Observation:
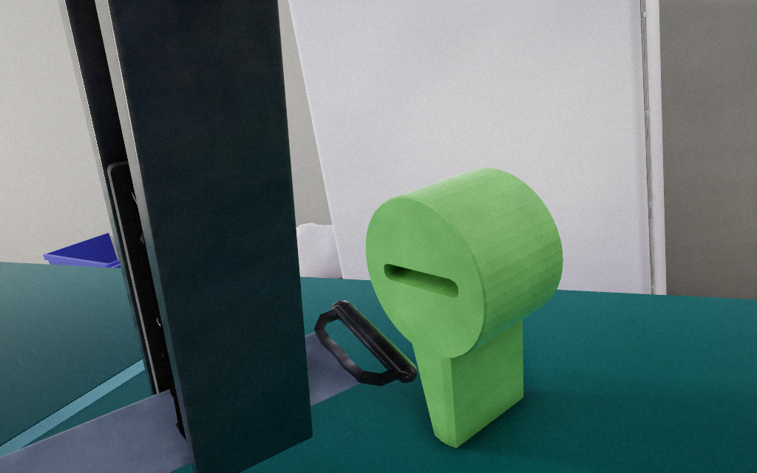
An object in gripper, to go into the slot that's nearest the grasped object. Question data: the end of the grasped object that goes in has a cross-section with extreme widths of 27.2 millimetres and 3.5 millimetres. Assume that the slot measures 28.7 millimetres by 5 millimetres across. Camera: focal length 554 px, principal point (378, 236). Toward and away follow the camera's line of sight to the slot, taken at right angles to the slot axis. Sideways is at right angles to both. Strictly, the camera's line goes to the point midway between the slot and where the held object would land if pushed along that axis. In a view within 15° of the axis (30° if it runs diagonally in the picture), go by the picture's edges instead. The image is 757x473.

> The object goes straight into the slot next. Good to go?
Not yet. Turn the object 23 degrees anticlockwise, as seen from its tail end. Move the object 8 mm toward the top of the picture and 12 mm further from the camera. Then slide it straight in.
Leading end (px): (380, 334)
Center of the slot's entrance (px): (418, 279)
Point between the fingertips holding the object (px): (226, 411)
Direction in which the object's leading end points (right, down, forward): [0.79, -0.28, 0.55]
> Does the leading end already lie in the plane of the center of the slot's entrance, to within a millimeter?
No
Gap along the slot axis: 25 mm
